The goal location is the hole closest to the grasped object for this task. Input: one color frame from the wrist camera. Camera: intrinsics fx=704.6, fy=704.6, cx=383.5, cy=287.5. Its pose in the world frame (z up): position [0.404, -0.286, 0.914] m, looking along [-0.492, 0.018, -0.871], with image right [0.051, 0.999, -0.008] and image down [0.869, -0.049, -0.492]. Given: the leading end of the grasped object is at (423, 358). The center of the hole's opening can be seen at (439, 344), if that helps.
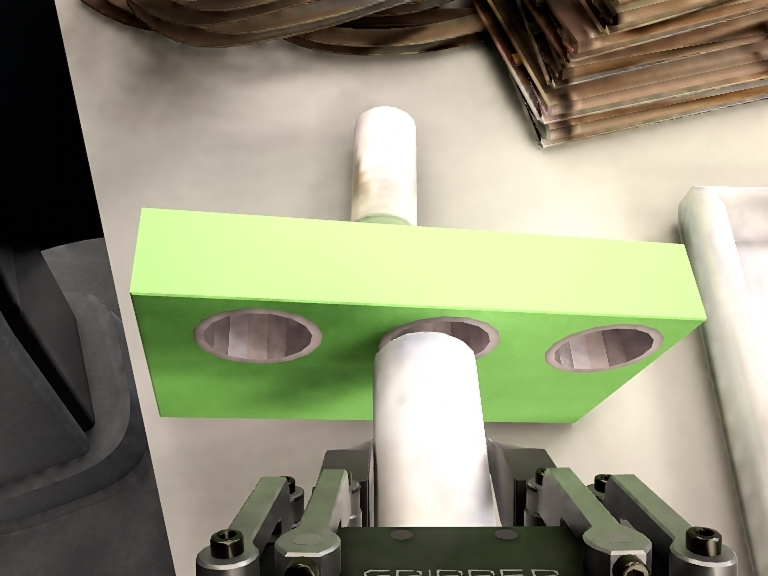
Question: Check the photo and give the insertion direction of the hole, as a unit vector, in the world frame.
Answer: [-1.00, 0.00, 0.00]

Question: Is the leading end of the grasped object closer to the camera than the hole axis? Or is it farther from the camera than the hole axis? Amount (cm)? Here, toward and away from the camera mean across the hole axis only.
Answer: Closer, 0.51 cm

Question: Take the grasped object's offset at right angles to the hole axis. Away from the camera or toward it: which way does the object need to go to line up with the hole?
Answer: away

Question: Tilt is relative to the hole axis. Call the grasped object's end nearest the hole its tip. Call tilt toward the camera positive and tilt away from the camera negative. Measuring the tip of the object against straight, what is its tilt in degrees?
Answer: -11°

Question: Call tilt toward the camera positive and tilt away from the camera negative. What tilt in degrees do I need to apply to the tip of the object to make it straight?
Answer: +11°

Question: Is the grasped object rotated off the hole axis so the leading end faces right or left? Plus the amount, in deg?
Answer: Right, 1°

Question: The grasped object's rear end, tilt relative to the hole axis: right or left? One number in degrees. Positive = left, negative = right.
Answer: +1

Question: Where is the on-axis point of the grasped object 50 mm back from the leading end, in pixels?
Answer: (432, 494)

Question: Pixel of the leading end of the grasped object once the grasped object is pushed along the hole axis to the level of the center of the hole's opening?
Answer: (422, 339)

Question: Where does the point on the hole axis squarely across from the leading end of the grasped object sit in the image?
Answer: (440, 363)

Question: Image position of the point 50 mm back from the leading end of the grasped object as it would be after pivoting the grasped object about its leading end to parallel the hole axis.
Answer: (436, 504)

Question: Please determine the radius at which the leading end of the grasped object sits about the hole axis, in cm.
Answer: 0.77 cm

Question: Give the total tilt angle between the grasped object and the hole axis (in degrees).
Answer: 11°
